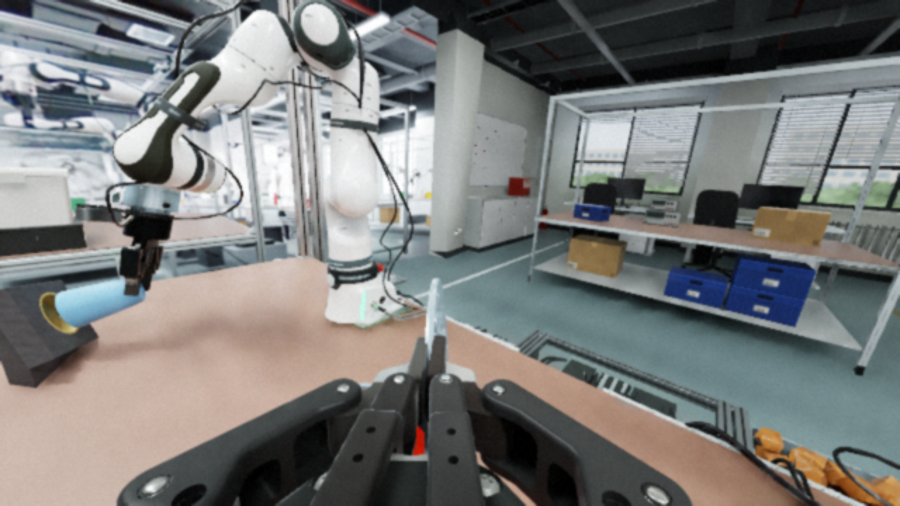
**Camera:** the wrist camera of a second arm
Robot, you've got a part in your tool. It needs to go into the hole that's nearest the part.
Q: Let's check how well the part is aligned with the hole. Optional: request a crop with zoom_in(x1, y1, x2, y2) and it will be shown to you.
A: zoom_in(0, 260, 150, 410)
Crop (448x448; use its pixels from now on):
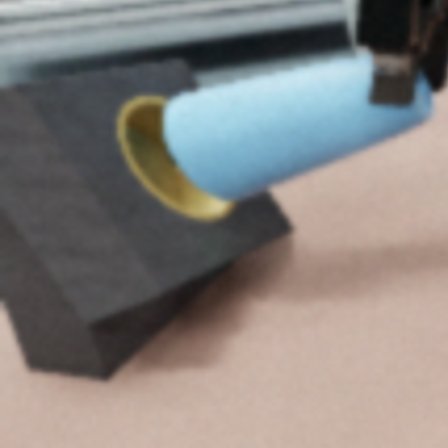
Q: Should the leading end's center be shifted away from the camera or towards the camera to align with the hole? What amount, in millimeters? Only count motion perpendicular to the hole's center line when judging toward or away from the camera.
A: Unclear from this view: somewhere between 17.0 mm towards and 1.0 mm away. I'd look again from closer, or from another side.
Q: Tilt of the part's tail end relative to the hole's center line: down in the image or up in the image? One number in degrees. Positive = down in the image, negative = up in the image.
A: 4
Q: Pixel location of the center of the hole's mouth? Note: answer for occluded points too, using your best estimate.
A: (181, 157)
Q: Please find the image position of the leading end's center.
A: (210, 148)
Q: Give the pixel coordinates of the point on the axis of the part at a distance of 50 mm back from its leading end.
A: (307, 118)
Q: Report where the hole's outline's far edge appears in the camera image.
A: (217, 145)
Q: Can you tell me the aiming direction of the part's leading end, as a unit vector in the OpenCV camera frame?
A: [-0.83, 0.33, -0.44]
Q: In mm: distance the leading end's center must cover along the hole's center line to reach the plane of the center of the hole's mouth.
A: 11.5 mm
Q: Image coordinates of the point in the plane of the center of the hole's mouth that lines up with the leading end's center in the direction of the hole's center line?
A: (187, 156)
